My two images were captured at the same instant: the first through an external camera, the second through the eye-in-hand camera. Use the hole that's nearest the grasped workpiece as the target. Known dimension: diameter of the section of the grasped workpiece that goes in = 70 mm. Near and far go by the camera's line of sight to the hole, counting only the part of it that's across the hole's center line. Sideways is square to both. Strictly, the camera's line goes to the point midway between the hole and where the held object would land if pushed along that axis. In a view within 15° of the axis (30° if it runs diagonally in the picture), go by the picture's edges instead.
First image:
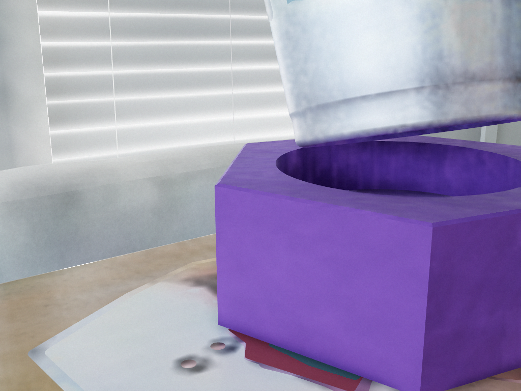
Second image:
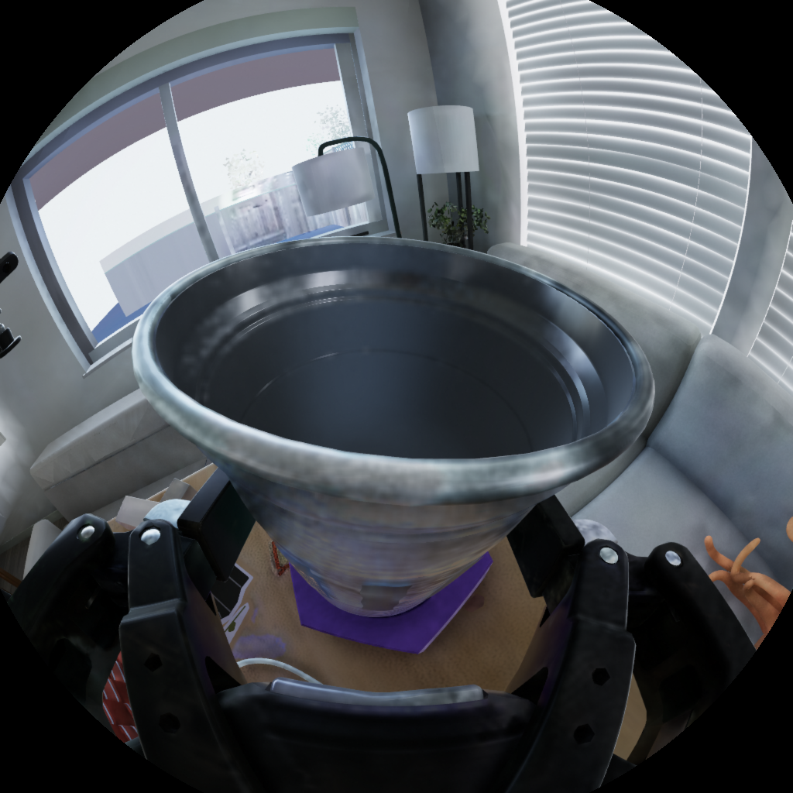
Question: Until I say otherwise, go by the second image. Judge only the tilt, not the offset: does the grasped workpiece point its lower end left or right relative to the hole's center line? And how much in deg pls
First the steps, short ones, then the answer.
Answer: Lower end at (374, 550)
50 mm back along its center line: (379, 493)
If it were straight, that would be at (344, 505)
The difference has a component of 35.8 px right
At about 2.92 px/mm, that's 35.8 / 2.92 = 12.3 mm
Its tail end leans asin(12.3 / 50) = 14° that way, so its lower end points left
Answer: 14° left
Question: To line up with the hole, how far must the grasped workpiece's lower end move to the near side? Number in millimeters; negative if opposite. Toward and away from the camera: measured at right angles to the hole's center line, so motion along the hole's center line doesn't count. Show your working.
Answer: The second image: lower end at (374, 550), hole at (379, 549)
The first image: lower end at (413, 133), hole at (399, 163)
Let g be the gap along the axis, d the offset away from the second image's camera, and s the offset to the right in the second image
s ≈ -2.2 mm
In the second image it looks 0.7 mm out along the axis: 0.36 g + 0.93 d + 0.02 s = 0.7
In the first image it looks 8.5 mm out along the axis: 0.98 g - 0.16 d + 0.13 s = 8.5
Solving: g = 8.6 mm, d = -2.5 mm
Answer: -2.5
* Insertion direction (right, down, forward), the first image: [0.00, 0.96, 0.27]
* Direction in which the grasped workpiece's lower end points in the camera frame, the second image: [-0.09, 0.79, 0.61]
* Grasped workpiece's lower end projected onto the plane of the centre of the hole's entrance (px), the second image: (377, 555)
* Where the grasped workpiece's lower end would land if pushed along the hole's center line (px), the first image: (411, 163)
